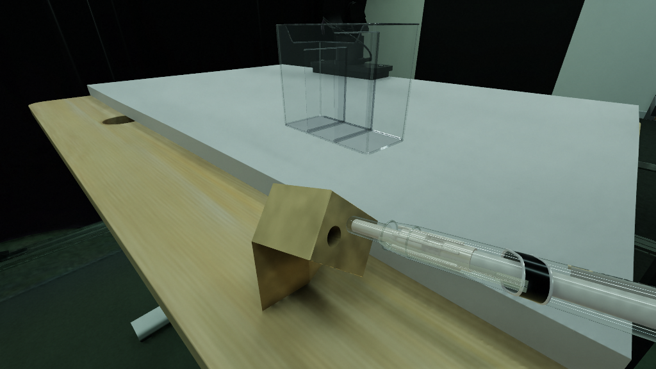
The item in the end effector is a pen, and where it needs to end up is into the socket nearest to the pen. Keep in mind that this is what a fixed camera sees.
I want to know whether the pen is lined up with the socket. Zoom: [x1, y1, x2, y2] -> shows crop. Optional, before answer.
[300, 170, 430, 300]
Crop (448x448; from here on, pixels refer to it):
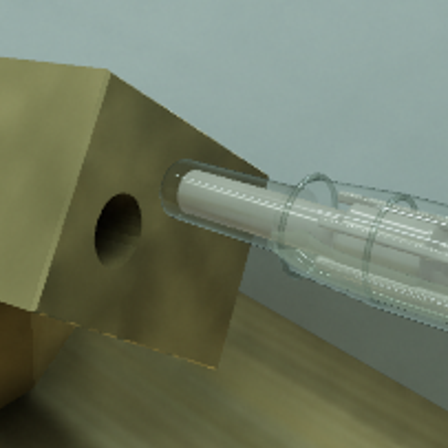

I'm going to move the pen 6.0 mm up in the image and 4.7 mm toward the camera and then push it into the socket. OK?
Not yet. That move goes the wrong way. Swing the pen's tail end 4° up in the image, pivoting on its leading end. Move the pen 6.0 mm down in the image and 4.7 mm toward the camera. Then push it straight in.

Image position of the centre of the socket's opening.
(118, 230)

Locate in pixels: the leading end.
(175, 186)

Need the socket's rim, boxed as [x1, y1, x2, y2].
[94, 192, 141, 268]

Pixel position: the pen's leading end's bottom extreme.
(167, 215)

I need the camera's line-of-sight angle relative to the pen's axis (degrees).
54°

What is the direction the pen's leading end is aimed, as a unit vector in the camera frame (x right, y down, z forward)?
[-0.73, -0.15, 0.67]

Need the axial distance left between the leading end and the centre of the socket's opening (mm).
2.8 mm

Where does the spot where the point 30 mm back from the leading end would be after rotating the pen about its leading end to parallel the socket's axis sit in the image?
(442, 239)

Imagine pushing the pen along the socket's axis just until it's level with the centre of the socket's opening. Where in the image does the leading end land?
(154, 182)

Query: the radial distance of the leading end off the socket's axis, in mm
7.6 mm
